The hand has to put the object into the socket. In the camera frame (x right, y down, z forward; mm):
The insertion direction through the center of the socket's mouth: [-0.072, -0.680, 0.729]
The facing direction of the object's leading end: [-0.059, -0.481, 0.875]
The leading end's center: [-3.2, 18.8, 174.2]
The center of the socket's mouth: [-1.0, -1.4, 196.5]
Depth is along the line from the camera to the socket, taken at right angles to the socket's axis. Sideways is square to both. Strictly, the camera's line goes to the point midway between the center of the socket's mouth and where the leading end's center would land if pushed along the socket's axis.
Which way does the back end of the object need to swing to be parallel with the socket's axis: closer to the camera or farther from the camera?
Farther
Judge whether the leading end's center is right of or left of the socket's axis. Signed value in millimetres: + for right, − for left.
-4.4
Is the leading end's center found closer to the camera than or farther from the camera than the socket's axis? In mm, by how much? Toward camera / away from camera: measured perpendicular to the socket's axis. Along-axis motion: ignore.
Closer, 0.7 mm
